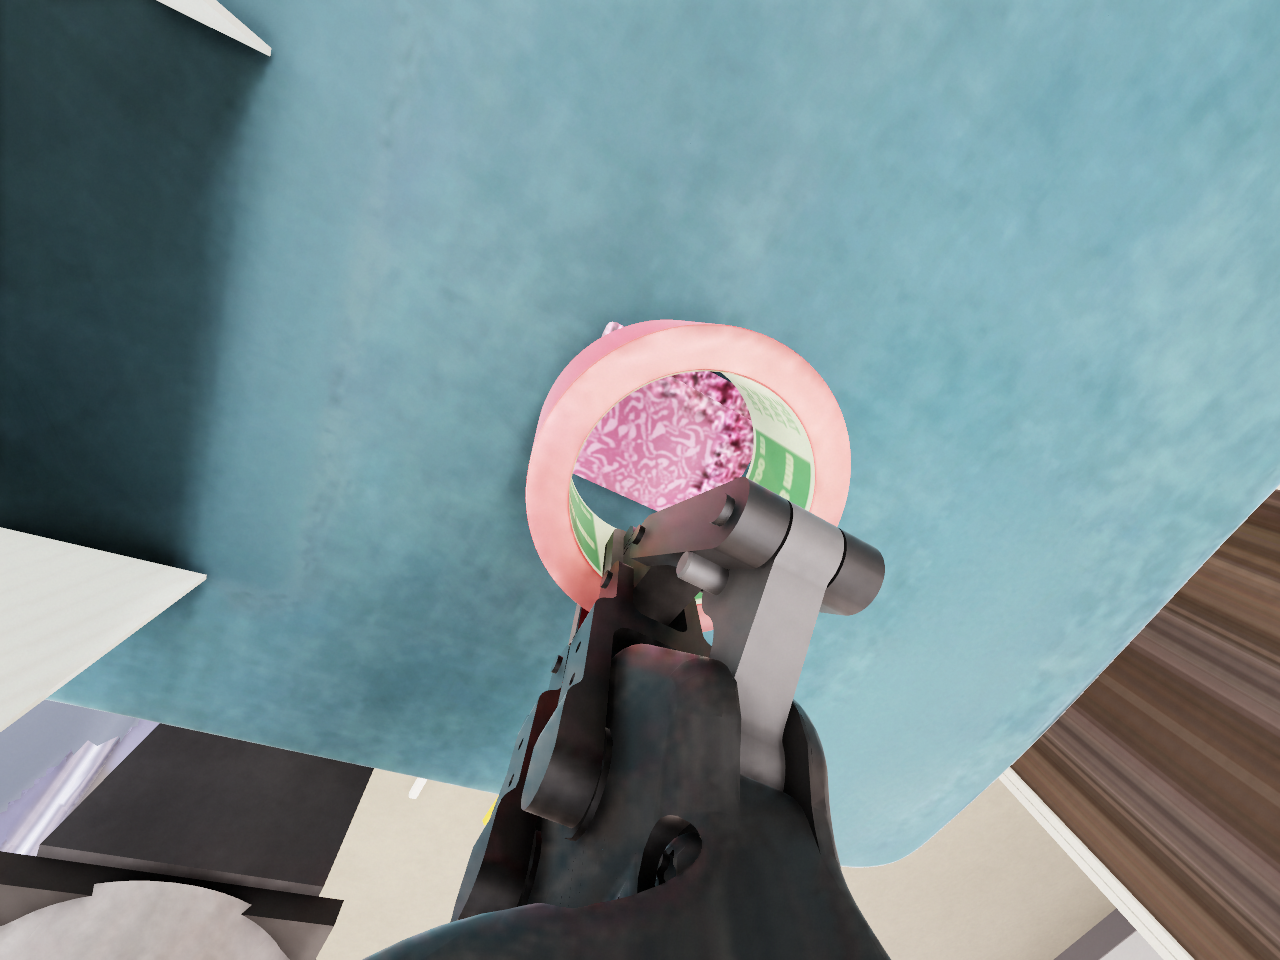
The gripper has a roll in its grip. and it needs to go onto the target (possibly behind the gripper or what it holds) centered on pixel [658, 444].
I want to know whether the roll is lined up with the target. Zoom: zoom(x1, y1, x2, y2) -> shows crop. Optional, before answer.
zoom(400, 210, 870, 680)
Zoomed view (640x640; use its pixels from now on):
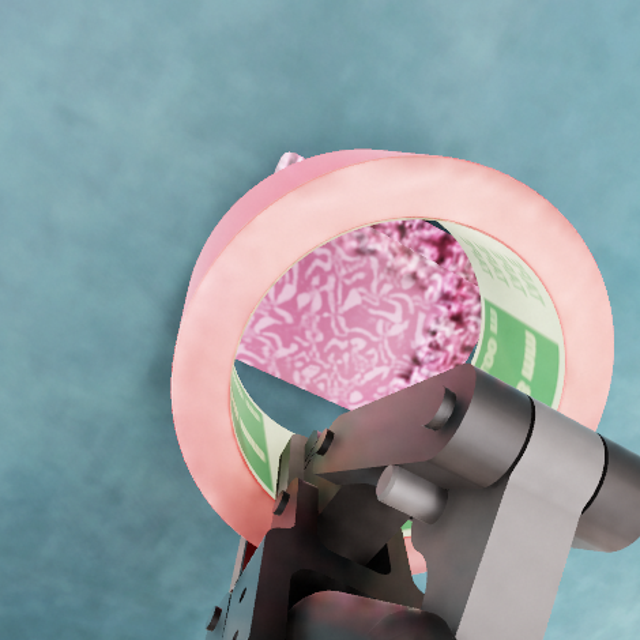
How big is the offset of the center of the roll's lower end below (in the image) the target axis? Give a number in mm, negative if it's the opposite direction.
-2
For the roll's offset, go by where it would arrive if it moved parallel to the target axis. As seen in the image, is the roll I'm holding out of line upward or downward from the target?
upward
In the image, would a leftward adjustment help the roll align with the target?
No
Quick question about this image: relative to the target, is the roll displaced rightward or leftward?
It's displaced leftward.
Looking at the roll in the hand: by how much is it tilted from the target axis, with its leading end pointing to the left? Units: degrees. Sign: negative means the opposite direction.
0.8
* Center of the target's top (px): (351, 319)
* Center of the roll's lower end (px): (358, 329)
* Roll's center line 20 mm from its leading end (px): (374, 352)
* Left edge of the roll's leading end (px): (184, 338)
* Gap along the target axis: 19 mm
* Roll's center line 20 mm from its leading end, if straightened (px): (373, 352)
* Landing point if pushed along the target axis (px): (347, 312)
